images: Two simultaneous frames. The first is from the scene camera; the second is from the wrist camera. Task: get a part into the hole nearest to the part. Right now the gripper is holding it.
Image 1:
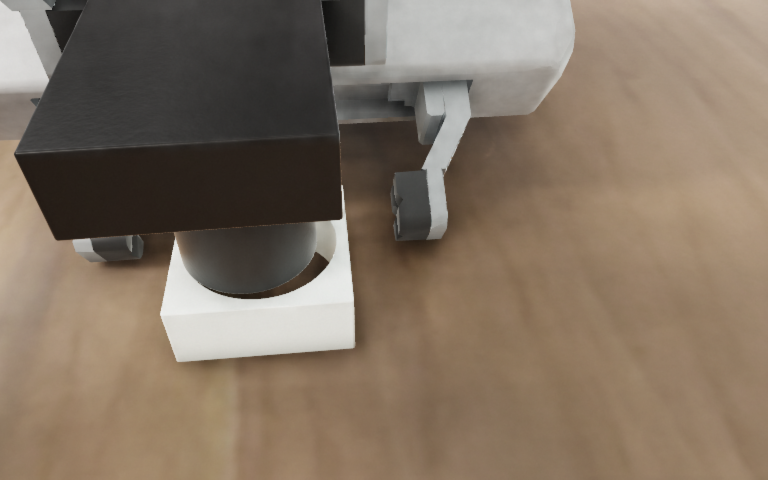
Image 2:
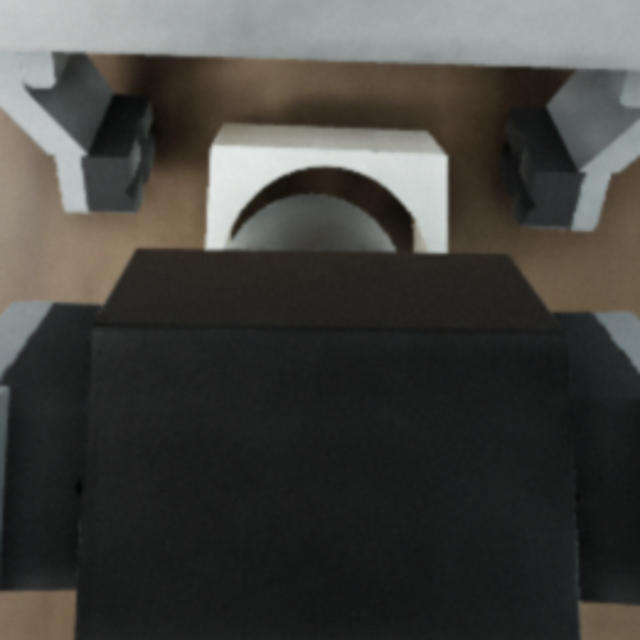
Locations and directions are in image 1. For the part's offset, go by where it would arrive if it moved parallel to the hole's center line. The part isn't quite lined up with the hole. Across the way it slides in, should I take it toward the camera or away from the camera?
away
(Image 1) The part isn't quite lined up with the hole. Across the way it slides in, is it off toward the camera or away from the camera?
toward
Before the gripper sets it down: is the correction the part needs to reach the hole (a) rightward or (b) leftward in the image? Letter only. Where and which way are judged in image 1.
a
